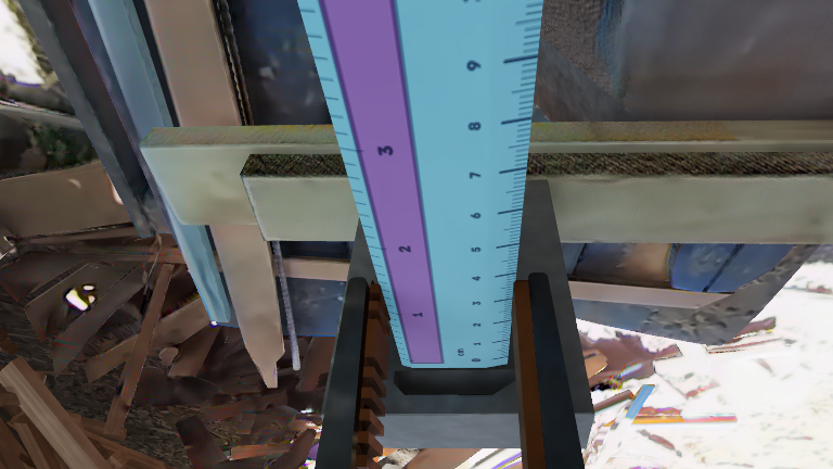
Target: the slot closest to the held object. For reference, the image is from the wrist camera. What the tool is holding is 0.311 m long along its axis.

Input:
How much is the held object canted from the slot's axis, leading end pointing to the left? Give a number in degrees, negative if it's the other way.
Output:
1
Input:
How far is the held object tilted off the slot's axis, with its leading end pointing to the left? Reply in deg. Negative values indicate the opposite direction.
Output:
1
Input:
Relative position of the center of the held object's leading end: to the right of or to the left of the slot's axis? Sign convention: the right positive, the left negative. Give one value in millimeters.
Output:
0.4
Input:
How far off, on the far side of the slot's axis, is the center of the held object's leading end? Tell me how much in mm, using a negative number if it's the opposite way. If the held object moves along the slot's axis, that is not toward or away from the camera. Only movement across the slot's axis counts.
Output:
2.4
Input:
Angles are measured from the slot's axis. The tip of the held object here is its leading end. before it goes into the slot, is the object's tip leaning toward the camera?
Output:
no
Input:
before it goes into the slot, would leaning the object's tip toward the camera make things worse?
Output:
no
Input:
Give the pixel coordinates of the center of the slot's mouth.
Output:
(455, 382)
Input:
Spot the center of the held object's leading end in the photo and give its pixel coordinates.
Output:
(454, 364)
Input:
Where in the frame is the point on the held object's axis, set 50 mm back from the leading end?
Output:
(444, 261)
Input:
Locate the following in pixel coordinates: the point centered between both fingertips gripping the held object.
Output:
(448, 293)
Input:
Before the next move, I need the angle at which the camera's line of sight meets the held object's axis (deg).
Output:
24°
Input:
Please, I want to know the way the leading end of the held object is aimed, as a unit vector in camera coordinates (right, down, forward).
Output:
[0.10, 0.61, 0.78]
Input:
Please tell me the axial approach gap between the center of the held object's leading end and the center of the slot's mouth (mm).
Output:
5.2 mm
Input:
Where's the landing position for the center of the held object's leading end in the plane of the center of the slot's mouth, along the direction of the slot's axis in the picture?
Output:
(455, 374)
